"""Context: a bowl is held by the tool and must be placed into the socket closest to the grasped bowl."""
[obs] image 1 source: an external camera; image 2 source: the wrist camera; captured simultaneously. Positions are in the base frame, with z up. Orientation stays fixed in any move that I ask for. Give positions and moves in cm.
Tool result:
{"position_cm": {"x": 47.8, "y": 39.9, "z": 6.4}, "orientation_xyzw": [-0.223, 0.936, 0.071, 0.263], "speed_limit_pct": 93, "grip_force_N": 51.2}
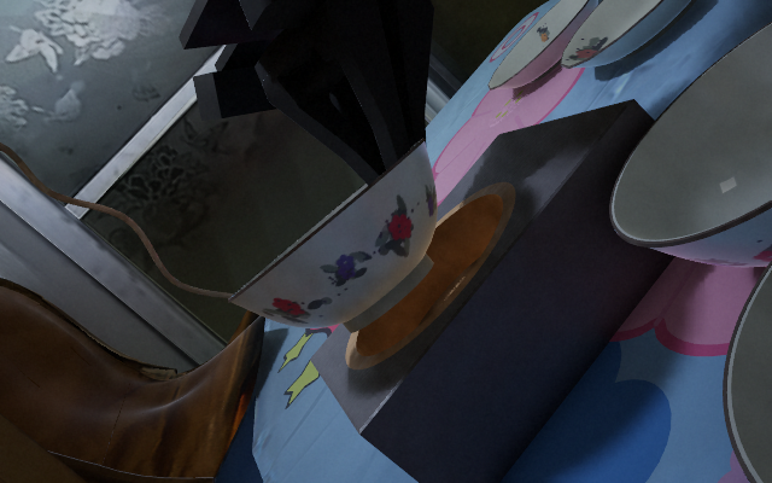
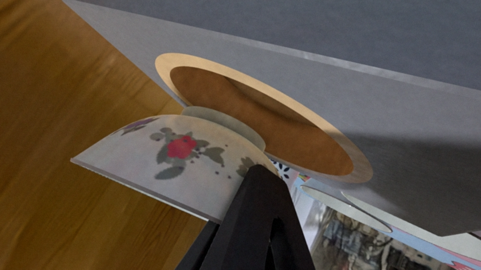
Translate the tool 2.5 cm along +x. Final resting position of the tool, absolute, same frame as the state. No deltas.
{"x": 50.3, "y": 39.9, "z": 6.4}
